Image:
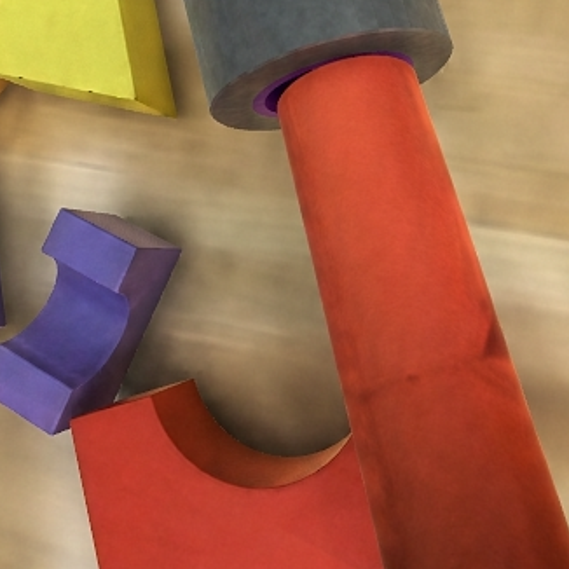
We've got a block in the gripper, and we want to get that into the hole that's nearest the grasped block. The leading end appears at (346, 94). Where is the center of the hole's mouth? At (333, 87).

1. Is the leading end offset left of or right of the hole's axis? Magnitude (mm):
right, 3 mm
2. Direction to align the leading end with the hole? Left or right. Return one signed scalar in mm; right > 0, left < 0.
-3
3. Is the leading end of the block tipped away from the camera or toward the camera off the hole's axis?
away
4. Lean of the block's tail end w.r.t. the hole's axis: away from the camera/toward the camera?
toward
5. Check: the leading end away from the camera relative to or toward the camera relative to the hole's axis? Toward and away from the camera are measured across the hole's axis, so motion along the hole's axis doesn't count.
toward
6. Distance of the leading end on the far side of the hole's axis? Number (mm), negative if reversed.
-7
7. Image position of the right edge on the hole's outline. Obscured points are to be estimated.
(401, 68)
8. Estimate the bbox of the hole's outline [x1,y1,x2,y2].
[264, 57, 401, 113]
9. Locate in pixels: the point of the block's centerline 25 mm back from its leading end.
(370, 180)
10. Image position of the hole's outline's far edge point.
(338, 106)
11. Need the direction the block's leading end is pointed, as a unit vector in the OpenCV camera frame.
[-0.23, -0.90, 0.38]
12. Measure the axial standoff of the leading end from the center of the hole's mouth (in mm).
5 mm
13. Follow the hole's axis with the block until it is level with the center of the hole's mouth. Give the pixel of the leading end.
(341, 77)
